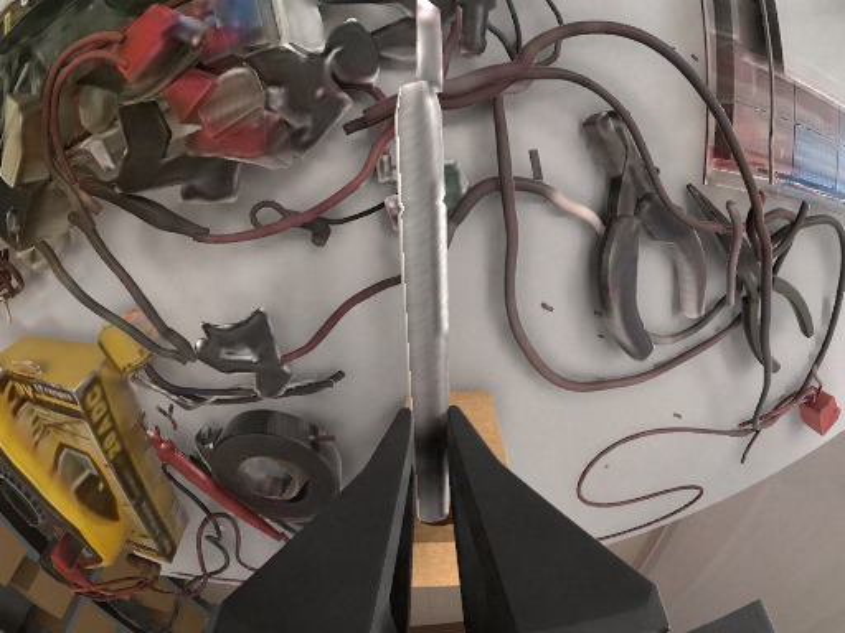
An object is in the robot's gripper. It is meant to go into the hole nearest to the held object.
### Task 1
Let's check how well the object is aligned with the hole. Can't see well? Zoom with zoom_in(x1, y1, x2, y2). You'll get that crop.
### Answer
zoom_in(350, 440, 520, 610)
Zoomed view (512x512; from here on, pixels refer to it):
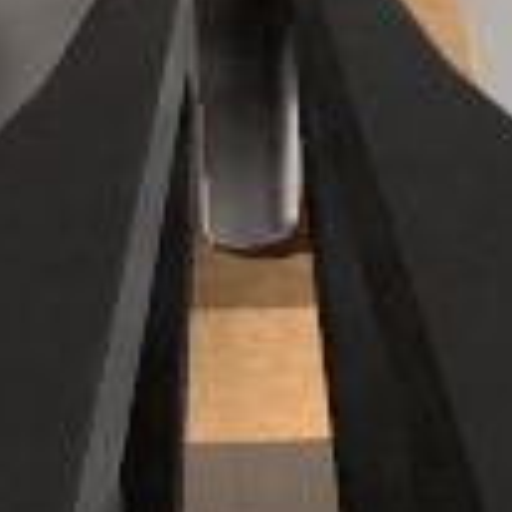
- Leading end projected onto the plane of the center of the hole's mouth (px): (248, 246)
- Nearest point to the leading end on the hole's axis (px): (266, 214)
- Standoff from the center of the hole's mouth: 2.3 mm
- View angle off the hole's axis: 36°
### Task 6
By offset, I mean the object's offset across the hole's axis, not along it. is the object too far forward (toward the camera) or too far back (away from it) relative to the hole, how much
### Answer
too far forward, 3.0 mm
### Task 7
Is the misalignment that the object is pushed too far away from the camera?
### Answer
No
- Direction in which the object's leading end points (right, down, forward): [0.04, 0.92, 0.38]
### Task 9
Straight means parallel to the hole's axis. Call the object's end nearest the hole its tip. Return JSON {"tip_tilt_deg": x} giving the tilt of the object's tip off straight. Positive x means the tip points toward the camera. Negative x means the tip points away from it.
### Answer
{"tip_tilt_deg": 3}
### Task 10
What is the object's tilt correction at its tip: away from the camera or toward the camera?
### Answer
The tip needs 3° away from the camera.
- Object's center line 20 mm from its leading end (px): (243, 115)
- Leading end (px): (247, 234)
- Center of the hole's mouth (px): (266, 225)
